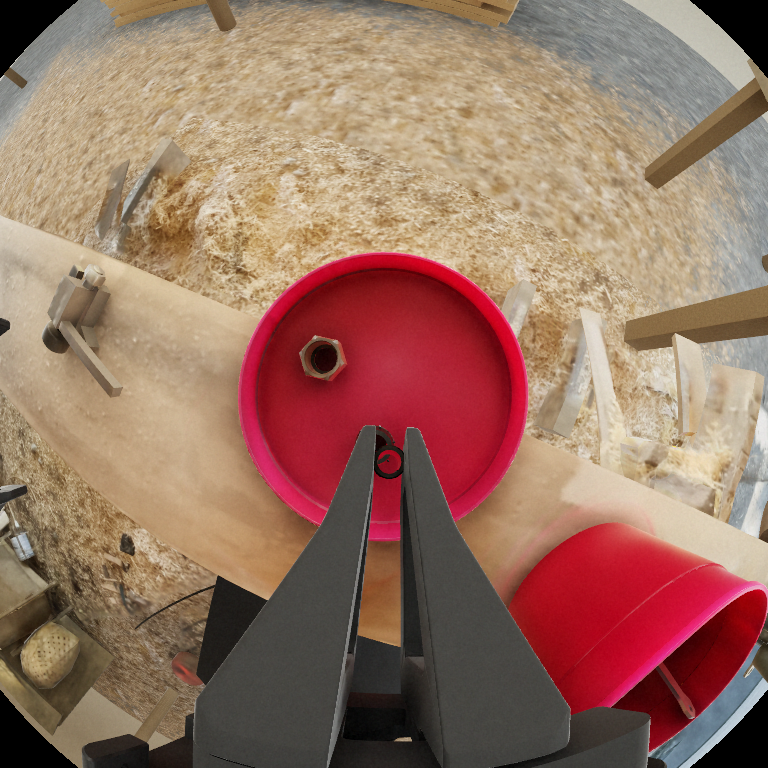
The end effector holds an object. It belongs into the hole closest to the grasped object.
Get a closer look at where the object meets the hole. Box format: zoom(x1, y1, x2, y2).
zoom(340, 420, 440, 520)
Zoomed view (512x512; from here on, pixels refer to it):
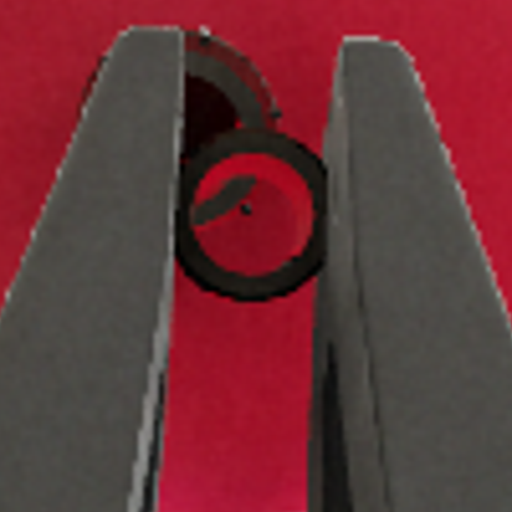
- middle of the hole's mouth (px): (175, 140)
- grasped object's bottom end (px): (245, 227)
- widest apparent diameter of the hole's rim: 138 px
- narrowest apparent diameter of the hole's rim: 133 px
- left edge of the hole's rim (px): (105, 139)
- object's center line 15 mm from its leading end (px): (252, 214)
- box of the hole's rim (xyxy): [106, 73, 243, 206]
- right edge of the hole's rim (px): (244, 140)
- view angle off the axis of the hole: 11°
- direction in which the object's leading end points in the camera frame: [-0.02, 0.28, 0.96]
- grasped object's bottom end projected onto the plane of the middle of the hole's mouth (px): (244, 159)
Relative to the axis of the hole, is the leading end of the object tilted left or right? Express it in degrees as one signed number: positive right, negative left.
-1
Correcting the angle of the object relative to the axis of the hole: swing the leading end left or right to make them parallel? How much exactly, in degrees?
right, 1°
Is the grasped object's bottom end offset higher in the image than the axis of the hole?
no
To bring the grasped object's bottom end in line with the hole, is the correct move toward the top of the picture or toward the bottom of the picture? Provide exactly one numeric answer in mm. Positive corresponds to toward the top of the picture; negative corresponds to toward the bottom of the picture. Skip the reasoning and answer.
1.5
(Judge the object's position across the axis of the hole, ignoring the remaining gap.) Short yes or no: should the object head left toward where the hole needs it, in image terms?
Yes
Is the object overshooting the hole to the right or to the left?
right
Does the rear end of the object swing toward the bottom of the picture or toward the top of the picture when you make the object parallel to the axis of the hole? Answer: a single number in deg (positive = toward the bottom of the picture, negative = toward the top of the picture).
17
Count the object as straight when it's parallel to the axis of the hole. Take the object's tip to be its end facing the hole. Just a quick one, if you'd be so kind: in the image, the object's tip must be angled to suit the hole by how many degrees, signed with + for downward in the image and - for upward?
-17°
